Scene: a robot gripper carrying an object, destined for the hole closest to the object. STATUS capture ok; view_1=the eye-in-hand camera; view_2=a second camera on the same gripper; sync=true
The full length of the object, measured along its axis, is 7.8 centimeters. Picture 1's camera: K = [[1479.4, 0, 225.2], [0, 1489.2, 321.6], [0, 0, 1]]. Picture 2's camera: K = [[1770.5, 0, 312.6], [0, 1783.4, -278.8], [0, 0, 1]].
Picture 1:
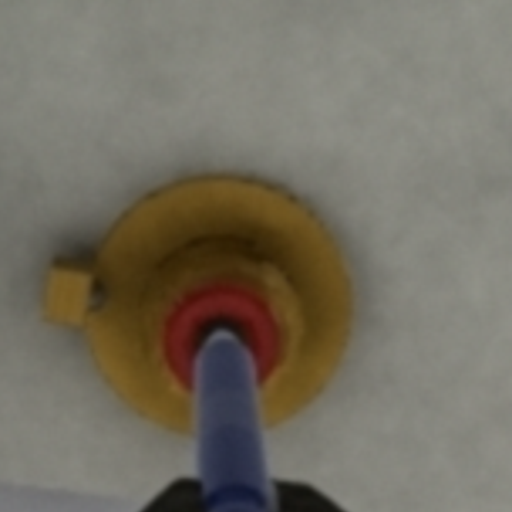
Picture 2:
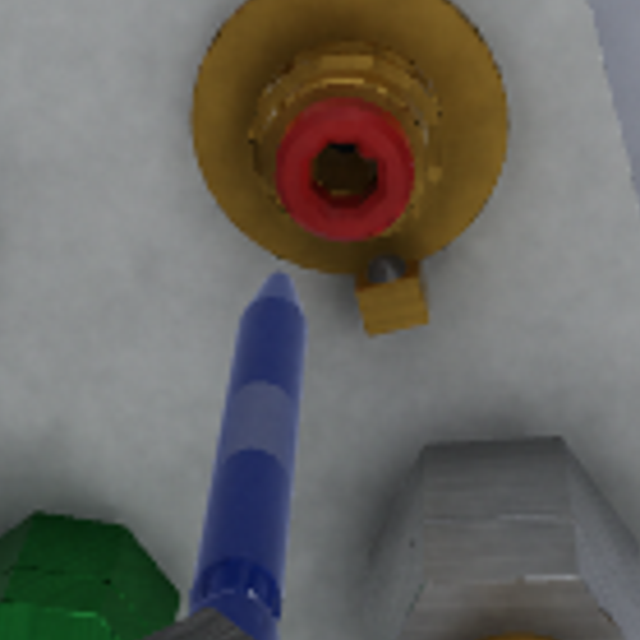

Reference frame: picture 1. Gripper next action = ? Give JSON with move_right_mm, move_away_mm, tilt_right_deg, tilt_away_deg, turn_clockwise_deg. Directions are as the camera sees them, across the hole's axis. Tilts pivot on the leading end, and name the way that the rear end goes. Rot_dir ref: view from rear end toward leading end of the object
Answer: {"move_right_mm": -0.1, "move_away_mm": 7.3, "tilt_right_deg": 1, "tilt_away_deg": -1, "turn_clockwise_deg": 0}

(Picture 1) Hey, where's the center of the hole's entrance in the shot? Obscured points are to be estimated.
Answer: (222, 345)

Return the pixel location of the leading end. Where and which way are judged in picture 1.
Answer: (222, 341)

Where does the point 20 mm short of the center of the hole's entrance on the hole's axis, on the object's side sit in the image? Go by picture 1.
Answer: (226, 386)

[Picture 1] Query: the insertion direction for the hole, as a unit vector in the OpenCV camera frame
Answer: [-0.03, -0.27, 0.96]

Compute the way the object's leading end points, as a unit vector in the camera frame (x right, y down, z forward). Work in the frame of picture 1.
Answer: [-0.02, -0.29, 0.96]

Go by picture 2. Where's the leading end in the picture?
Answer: (278, 285)

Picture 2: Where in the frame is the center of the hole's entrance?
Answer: (343, 178)

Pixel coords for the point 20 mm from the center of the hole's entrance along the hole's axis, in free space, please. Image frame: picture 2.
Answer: (335, 246)

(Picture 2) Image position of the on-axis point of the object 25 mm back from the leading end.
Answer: (263, 397)

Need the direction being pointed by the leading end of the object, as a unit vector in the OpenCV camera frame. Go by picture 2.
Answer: [0.04, -0.14, 0.99]

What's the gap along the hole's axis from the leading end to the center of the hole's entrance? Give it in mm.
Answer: 23 mm

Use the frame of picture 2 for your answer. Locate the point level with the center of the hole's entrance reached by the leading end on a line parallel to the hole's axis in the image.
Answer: (294, 203)

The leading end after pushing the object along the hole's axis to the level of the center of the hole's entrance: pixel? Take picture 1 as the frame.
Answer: (217, 299)

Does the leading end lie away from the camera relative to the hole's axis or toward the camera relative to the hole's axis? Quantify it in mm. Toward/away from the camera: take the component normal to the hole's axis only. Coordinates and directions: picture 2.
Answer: away, 4 mm
